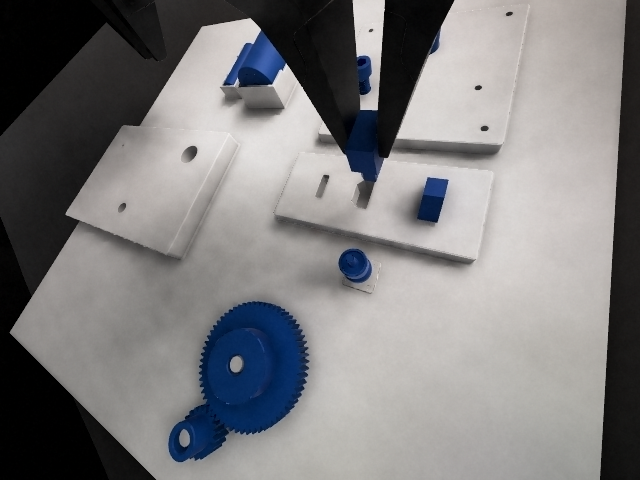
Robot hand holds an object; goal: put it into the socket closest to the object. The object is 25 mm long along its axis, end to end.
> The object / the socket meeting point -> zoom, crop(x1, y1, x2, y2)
crop(330, 110, 450, 230)
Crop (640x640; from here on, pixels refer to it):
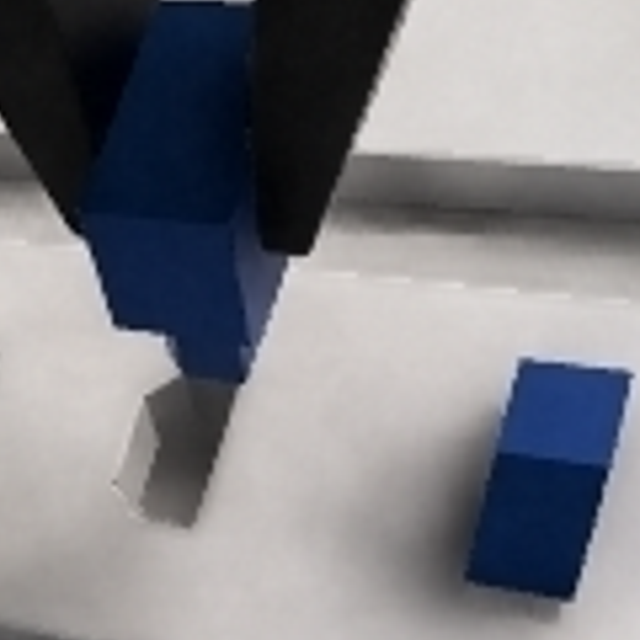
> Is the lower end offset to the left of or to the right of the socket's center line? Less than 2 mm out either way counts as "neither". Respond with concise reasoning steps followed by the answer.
Lower end at (230, 304), socket at (173, 445)
Gap along the axis ≈ 19.5 mm
Pushed straight in, it lands at (247, 412)
Its miss has a component of 79.7 px to the right
Scale that way ≈ 9.35 px/mm
Offset = 79.7 / 9.35 = 8.5 mm
So: right
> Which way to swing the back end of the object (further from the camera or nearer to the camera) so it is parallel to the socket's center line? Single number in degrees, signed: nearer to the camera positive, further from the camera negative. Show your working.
Lower end at (230, 304)
20 mm back along its center line: (201, 155)
If it were straight, that would be at (205, 155)
The difference has a component of 1.0 px further from the camera
At about 9.56 px/mm, that's 1.0 / 9.56 = 0.1 mm
Its back end leans asin(0.1 / 20) = 0° that way
So: 0
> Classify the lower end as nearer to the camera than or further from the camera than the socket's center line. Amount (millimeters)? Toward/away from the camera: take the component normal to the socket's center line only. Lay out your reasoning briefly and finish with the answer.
Lower end at (230, 304), socket at (173, 445)
Gap along the axis ≈ 19.5 mm
Pushed straight in, it lands at (247, 412)
Its miss has a component of 13.6 px further from the camera
Scale that way ≈ 7.8 px/mm
Offset = 13.6 / 7.8 = 1.7 mm
So: 1.7 mm further
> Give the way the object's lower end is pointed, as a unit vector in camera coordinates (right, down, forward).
[0.32, 0.33, 0.89]
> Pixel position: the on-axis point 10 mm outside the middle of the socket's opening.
(160, 397)
